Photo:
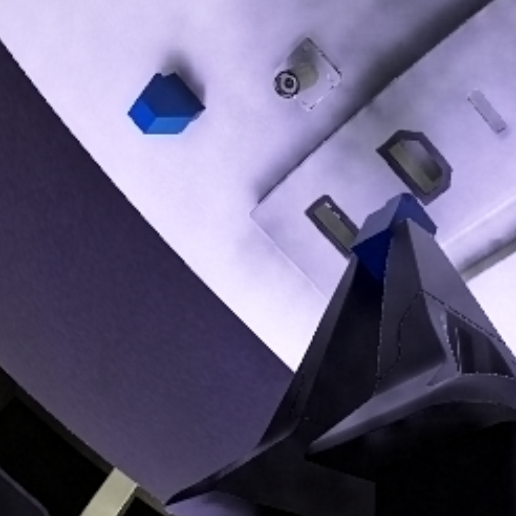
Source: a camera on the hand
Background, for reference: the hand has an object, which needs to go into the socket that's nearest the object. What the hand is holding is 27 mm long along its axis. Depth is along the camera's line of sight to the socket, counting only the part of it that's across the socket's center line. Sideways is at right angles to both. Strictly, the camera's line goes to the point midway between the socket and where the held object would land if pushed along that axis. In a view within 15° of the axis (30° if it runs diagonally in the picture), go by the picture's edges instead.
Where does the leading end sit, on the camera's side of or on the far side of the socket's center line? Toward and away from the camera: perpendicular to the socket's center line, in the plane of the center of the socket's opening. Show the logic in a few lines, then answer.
Leading end at (414, 217), socket at (417, 164)
Gap along the axis ≈ 14.7 mm
Pushed straight in, it lands at (424, 197)
Its miss has a component of 25.3 px away from the camera
Scale that way ≈ 2.94 px/mm
Offset = 25.3 / 2.94 = 8.6 mm
=> far side
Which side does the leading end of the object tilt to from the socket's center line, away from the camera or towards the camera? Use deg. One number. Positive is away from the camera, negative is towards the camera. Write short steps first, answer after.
If it were straight, the object would be seen about 28° from end-on
It's seen about 32° from end-on
Its tail end leans 32 - 28 = 4° away from the camera, so its leading end points towards the camera
=> -4
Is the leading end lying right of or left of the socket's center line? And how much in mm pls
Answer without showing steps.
6.7 mm right
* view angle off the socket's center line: 23°
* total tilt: 4°
